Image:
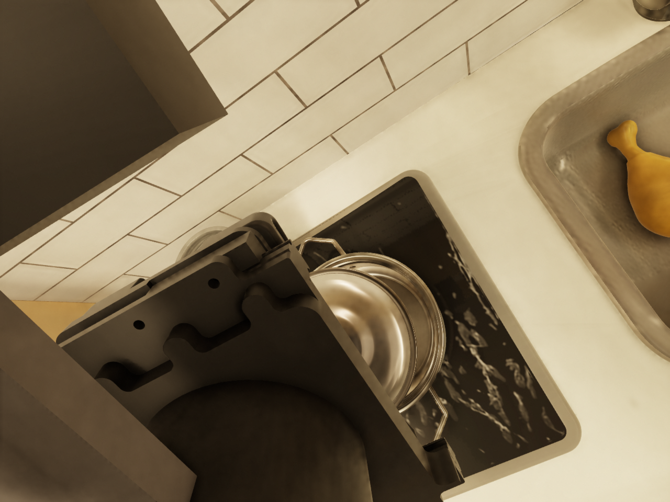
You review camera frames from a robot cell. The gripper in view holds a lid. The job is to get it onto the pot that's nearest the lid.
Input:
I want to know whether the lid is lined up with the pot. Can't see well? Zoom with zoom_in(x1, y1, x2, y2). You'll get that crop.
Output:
zoom_in(210, 102, 610, 502)
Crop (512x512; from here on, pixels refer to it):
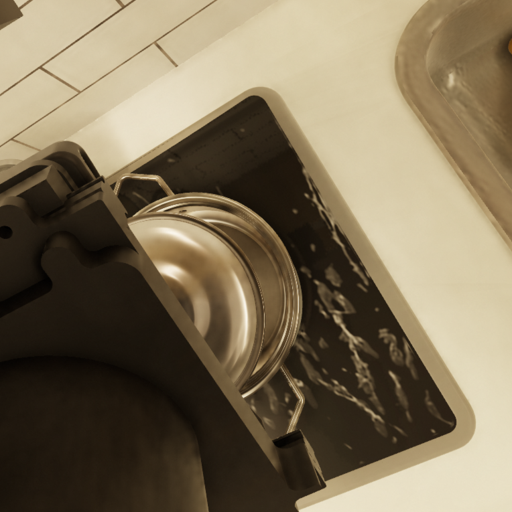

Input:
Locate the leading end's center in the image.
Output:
(160, 314)

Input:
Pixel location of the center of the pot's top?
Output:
(190, 297)

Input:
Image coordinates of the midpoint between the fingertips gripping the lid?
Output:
(147, 312)

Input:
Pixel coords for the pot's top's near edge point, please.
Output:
(298, 278)

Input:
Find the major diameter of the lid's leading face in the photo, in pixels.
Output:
212 px

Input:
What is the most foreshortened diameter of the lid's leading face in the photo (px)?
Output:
199 px

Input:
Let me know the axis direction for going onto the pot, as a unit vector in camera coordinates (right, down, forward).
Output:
[0.36, 0.15, 0.92]

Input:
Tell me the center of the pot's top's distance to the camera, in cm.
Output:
24.4 cm

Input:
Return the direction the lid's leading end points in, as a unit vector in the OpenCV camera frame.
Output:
[0.25, 0.17, 0.95]

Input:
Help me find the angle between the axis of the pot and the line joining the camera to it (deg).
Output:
18 deg

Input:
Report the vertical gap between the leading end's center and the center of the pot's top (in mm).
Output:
17.7 mm

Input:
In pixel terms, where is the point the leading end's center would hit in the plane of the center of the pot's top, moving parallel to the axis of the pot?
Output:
(174, 311)

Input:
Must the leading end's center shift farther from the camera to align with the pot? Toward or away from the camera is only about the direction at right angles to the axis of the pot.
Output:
no

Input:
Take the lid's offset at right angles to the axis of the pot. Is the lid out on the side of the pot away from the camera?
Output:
Yes

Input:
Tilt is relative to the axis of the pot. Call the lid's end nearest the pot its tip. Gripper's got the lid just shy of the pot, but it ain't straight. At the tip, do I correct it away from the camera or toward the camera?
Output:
Toward

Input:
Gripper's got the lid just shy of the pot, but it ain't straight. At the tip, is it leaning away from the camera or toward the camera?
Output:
Away
